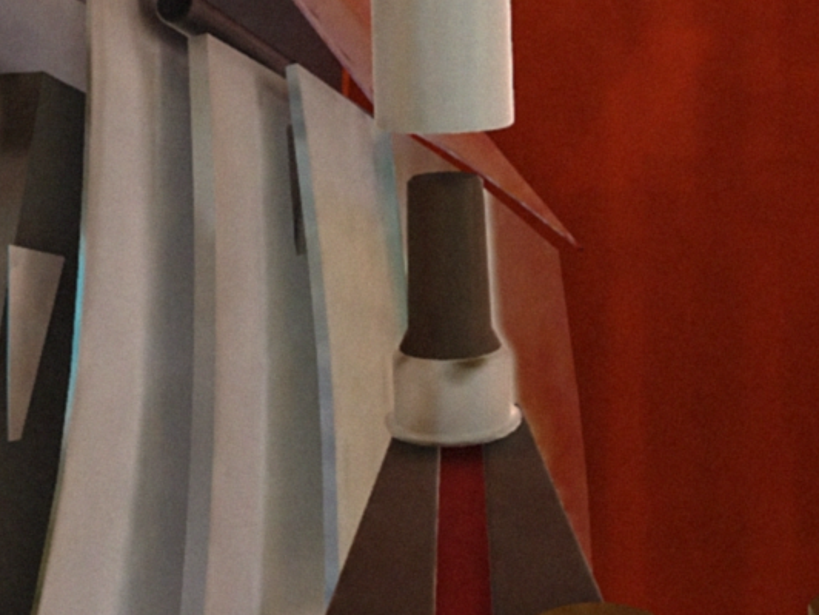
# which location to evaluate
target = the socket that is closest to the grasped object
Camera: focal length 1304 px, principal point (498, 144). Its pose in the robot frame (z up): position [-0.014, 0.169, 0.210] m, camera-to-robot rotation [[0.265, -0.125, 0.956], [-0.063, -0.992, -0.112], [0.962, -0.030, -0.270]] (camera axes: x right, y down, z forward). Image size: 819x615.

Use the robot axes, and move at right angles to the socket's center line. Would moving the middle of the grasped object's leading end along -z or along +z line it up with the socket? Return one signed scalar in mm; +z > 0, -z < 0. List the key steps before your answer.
Move right ≈ 0.2 mm, along [0.31, -0.03, 0.95]
Move farther from the camera ≈ 1.8 mm, along [0.95, 0.01, -0.31]
z: 0.2 × 0.95 + 1.8 × -0.31 = -0.4 mm
=> -0.4
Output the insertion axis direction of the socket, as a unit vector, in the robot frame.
[0.00, 1.00, 0.03]
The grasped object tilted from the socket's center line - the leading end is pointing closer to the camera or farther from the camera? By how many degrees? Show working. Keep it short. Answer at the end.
Leading end at (444, 175)
20 mm back along its center line: (450, 357)
If it were straight, that would be at (452, 357)
The difference has a component of 0.2 px closer to the camera
At about 2.57 px/mm, that's 0.2 / 2.57 = 0.1 mm
Its back end leans asin(0.1 / 20) = 0° that way
=> 0°
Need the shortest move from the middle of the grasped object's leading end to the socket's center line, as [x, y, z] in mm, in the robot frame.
[1.8, 0.0, -0.4]
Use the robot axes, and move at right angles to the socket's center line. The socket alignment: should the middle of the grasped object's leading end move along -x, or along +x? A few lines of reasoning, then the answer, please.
Move right ≈ 0.2 mm, along [0.31, -0.03, 0.95]
Move farther from the camera ≈ 1.8 mm, along [0.95, 0.01, -0.31]
x: 0.2 × 0.31 + 1.8 × 0.95 = 1.8 mm
=> +x
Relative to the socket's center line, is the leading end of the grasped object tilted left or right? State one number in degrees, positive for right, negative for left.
0
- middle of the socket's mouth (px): (444, 125)
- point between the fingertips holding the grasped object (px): (467, 513)
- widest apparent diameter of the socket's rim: 120 px
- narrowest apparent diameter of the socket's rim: 13 px
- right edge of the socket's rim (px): (504, 122)
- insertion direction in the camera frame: [-0.04, -0.99, -0.12]
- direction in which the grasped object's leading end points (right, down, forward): [-0.03, -0.99, -0.12]
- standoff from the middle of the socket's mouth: 5.3 mm
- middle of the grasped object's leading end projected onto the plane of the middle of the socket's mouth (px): (442, 126)
